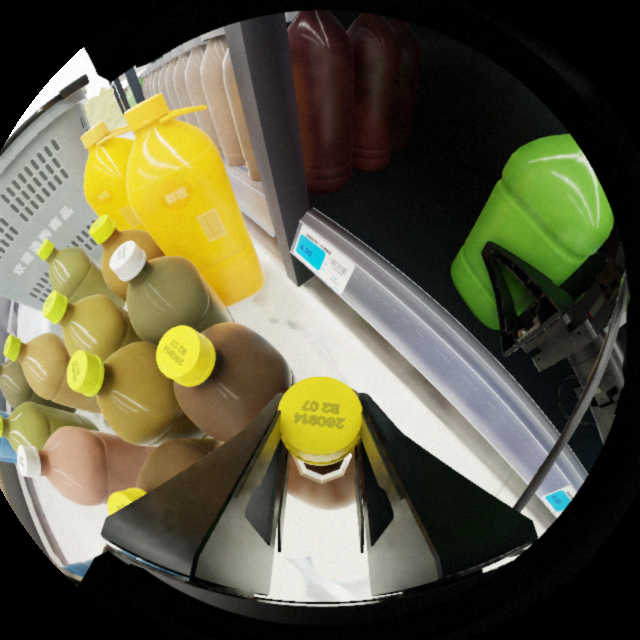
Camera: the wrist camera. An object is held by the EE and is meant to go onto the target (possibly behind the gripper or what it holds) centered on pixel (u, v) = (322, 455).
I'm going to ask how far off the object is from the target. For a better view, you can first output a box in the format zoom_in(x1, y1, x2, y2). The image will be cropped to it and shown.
zoom_in(230, 330, 420, 520)
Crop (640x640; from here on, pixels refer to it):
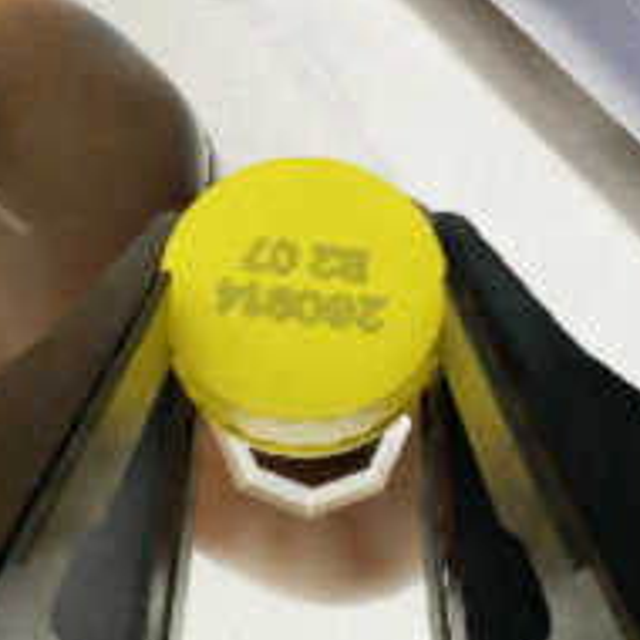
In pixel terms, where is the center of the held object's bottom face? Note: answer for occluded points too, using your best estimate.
(304, 326)
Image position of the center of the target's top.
(310, 424)
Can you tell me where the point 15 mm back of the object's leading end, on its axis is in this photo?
(303, 285)
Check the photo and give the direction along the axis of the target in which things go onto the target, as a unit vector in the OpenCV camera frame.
[0.05, 0.42, 0.90]
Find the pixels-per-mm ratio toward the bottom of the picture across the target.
7.5
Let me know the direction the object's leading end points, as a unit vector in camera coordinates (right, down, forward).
[0.01, 0.66, 0.75]
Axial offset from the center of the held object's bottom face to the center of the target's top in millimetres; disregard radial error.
Can't tell exactly when looking along the axis: probably 1 to 13 mm. A side view would settle it.
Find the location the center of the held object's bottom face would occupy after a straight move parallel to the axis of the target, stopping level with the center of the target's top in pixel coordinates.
(308, 327)
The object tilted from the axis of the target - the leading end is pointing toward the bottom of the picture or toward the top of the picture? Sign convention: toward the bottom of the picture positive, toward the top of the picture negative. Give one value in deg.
16.3
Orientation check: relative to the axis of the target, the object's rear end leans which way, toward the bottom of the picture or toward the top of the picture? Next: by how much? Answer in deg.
up, 16.3°
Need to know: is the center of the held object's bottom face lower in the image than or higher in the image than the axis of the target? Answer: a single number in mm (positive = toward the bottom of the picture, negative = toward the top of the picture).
-12.7
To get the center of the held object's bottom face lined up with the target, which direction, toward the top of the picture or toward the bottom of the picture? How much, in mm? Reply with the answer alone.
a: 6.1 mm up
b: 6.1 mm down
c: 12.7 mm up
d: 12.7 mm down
d
